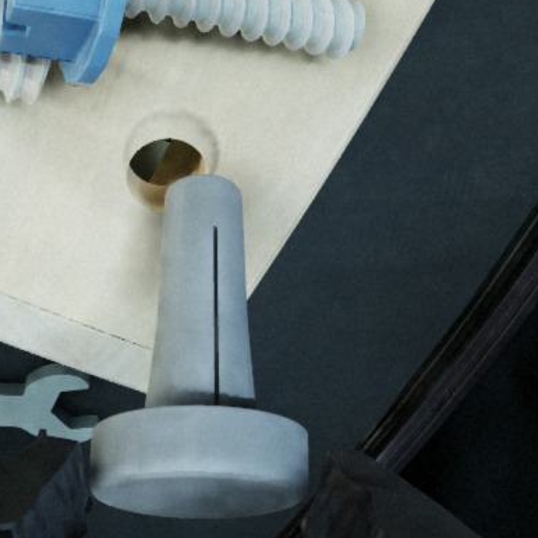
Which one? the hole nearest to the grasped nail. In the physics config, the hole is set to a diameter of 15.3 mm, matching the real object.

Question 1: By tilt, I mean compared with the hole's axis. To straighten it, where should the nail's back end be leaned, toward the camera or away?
It should be leaned toward the camera.
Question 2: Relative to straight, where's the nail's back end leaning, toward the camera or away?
It's leaning away from the camera.
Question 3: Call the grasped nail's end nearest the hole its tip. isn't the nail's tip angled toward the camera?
yes
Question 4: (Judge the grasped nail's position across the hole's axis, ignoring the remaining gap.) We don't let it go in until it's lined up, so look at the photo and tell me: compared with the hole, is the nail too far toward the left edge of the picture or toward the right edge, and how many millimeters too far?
Toward the right edge, 6.0 mm
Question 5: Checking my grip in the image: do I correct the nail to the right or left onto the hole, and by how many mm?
Left, 6.0 mm
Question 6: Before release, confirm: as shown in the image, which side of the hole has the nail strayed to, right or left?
Right
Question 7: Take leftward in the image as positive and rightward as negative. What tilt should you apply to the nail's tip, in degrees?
9°
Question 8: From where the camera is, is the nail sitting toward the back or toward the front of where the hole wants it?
back
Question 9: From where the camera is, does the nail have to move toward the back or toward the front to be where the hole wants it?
front
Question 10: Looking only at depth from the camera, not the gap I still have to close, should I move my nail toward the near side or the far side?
Toward the near side.
